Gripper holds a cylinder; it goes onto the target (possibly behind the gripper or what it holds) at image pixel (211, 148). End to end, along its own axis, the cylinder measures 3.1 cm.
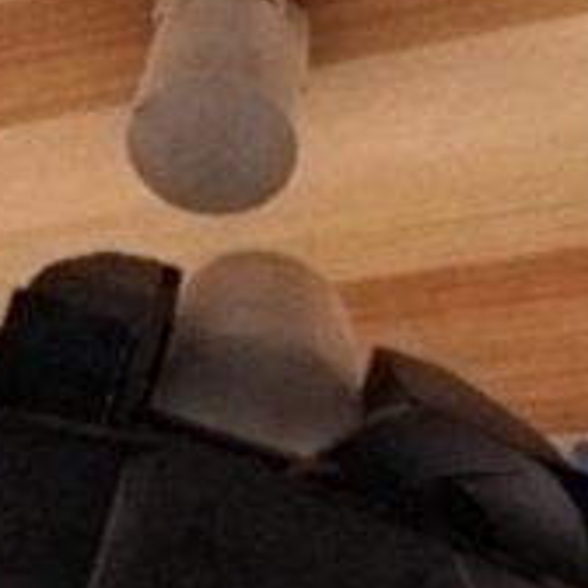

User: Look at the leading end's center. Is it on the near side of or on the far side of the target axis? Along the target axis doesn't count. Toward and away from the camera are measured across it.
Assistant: Far side
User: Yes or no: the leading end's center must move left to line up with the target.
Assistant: Yes
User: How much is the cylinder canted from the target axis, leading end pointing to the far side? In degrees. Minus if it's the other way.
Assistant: 19
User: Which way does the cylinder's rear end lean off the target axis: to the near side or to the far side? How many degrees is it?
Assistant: Near side, 19°
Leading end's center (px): (258, 336)
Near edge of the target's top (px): (219, 74)
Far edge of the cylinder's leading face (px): (246, 421)
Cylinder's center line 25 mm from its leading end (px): (251, 419)
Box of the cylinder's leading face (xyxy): [166, 248, 352, 422]
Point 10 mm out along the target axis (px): (204, 184)
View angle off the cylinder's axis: 25°
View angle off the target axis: 36°
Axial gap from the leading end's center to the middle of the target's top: 22.5 mm
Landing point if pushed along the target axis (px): (267, 241)
